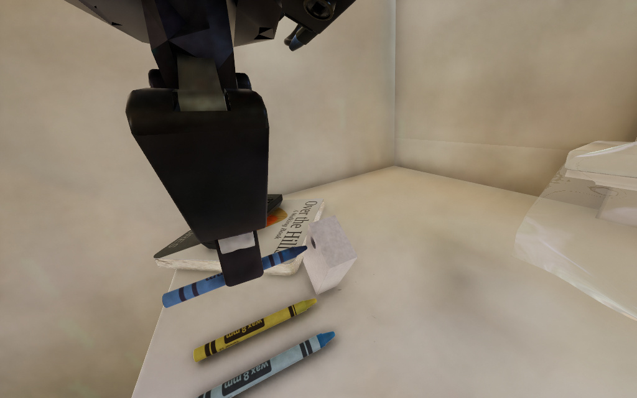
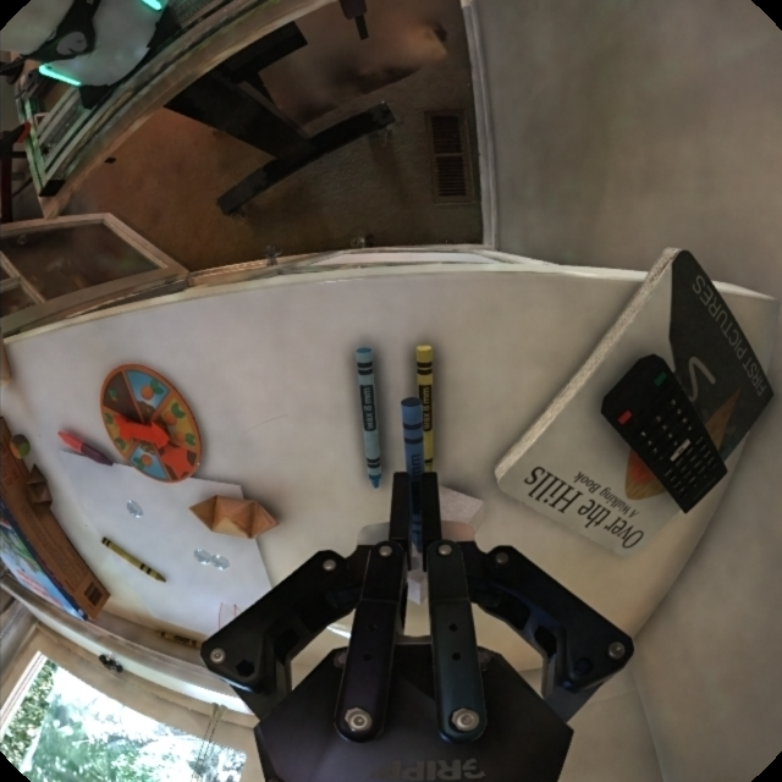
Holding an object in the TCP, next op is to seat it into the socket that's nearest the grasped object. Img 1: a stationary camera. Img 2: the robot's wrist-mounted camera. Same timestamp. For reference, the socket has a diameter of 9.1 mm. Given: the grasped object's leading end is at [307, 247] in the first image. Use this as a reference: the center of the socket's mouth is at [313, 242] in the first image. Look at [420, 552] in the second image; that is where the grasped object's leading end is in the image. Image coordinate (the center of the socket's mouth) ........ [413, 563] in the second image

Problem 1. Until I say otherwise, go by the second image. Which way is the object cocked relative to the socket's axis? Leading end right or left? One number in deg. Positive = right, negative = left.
1
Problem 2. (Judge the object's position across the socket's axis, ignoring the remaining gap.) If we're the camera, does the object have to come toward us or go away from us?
toward us
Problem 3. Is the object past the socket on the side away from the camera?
Yes
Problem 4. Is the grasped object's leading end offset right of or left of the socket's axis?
Right
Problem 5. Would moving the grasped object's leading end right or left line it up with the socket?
Left
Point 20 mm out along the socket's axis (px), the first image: [285, 252]
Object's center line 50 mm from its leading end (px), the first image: [232, 275]
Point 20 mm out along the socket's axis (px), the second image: [412, 537]
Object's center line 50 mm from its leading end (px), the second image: [415, 476]
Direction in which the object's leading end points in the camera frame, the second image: [0.08, 0.91, 0.41]
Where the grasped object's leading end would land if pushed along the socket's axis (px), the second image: [420, 556]
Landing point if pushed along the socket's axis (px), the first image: [312, 245]
